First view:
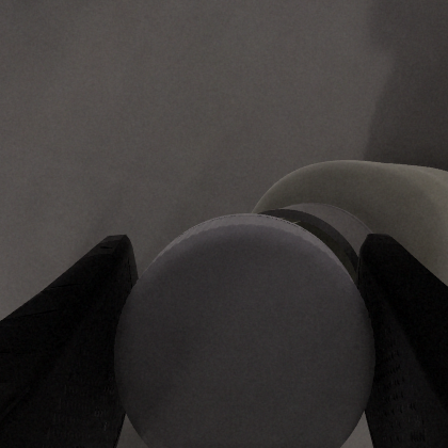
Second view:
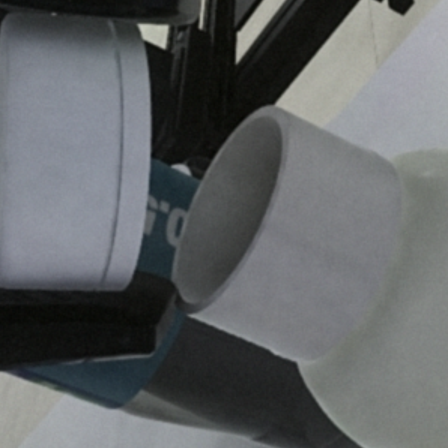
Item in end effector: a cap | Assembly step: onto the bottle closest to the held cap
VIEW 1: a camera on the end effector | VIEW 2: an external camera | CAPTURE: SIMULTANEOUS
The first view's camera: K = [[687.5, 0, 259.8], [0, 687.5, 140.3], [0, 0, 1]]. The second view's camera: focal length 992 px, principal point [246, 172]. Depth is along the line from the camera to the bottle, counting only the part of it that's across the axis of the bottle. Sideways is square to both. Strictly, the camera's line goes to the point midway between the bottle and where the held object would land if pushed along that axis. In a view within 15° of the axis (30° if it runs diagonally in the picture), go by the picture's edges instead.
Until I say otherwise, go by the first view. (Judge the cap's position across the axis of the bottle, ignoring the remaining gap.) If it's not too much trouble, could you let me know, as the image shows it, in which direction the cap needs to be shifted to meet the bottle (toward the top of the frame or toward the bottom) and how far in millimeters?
Toward the top of the frame, 2 mm
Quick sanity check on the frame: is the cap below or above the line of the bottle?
Below
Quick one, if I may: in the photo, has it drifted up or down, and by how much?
Down, 2 mm
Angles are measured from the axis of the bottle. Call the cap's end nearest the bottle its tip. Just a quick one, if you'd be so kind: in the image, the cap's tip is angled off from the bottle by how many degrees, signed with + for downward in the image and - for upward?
-11°
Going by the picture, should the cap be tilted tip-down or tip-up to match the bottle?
tip-down
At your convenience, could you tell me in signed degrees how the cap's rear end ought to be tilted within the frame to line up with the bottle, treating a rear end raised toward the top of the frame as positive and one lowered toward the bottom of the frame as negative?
+11°
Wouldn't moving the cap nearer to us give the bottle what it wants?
Yes
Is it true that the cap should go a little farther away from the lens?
No
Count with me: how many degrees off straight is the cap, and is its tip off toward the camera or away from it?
19 degrees, away from the camera.
